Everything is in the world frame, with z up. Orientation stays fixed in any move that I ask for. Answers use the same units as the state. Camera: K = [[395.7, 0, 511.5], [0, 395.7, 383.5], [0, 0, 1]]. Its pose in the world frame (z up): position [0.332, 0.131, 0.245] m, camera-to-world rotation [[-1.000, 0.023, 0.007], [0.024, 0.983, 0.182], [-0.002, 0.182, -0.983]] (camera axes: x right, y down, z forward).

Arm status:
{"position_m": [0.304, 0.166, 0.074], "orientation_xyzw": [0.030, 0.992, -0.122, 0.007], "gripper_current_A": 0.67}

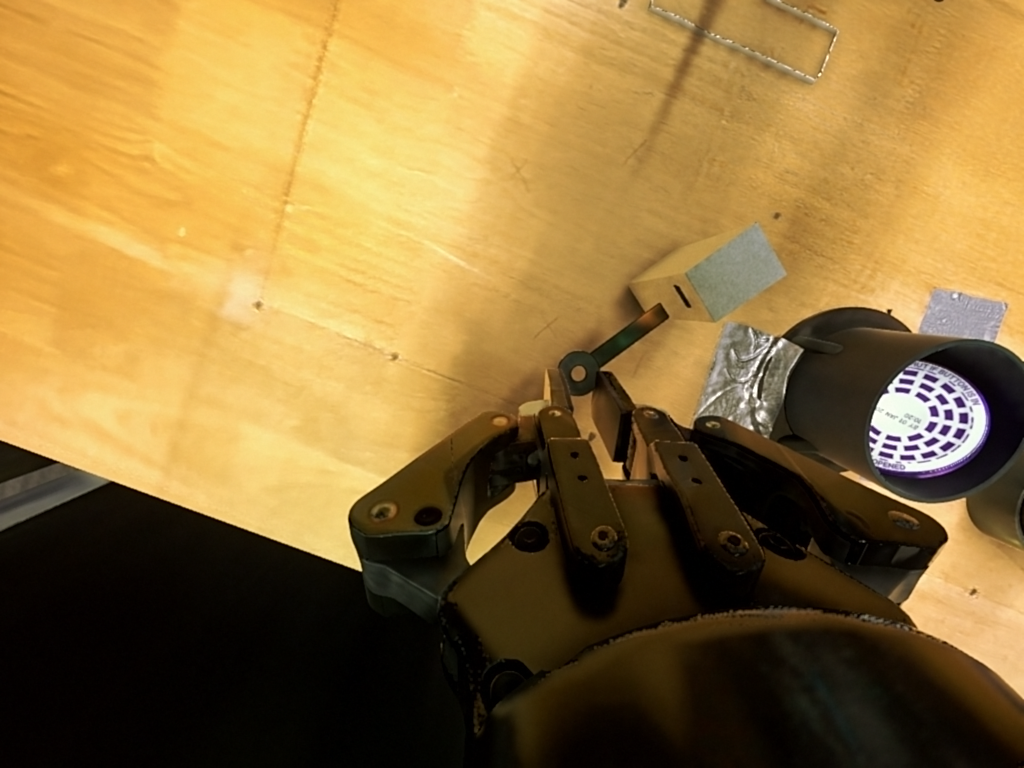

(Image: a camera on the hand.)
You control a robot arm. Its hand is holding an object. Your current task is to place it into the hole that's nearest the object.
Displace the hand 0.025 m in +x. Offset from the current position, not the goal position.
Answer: [0.025, 0.000, 0.000]
